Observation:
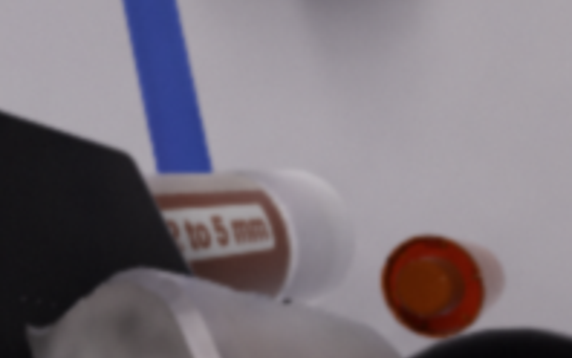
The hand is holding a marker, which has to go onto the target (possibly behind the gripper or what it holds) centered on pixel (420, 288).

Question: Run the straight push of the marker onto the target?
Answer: No. Move the marker 10.5 mm down in the image and 4.7 mm away from the camera. Then push it straight on.
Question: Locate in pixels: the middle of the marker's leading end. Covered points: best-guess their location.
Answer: x=291, y=237
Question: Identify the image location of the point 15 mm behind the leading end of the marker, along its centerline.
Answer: x=232, y=245
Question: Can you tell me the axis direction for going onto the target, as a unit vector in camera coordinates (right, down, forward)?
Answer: [0.62, 0.06, 0.78]
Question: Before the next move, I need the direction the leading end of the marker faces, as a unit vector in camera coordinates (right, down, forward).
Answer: [0.64, 0.04, 0.77]
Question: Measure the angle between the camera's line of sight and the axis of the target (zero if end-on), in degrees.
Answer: 19
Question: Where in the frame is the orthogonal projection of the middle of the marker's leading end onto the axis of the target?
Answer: x=275, y=322
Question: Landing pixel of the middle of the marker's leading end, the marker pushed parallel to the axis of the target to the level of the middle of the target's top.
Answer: x=433, y=226
